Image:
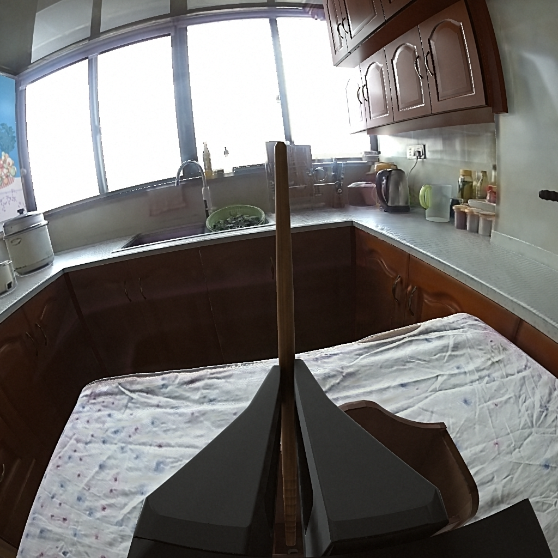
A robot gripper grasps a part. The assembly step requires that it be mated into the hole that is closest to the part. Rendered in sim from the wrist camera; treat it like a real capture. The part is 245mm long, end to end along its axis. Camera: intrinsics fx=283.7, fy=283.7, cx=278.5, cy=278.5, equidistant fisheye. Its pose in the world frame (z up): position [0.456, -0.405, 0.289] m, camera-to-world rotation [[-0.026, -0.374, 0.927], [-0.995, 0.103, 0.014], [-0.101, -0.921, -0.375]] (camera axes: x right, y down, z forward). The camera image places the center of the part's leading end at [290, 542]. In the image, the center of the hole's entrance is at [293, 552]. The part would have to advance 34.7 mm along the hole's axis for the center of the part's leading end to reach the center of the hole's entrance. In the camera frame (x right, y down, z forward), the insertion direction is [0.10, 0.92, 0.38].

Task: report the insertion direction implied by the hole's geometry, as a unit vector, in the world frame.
[0.00, 0.00, -1.00]
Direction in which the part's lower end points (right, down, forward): [0.03, 0.97, 0.25]
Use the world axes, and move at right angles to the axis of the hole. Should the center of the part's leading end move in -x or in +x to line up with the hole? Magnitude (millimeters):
-x, 1.6 mm
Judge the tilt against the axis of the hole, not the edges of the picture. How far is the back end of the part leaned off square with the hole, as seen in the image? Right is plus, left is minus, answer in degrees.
4°
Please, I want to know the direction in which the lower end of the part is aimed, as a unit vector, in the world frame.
[-0.13, 0.07, -0.99]
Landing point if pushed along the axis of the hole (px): [293, 551]
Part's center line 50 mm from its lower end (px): [290, 514]
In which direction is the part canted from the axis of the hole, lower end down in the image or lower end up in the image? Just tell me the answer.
Down
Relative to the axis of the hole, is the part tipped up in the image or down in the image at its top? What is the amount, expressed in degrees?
Up, 8 degrees
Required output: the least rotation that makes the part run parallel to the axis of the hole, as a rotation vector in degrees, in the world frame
[-4, -8, 0]
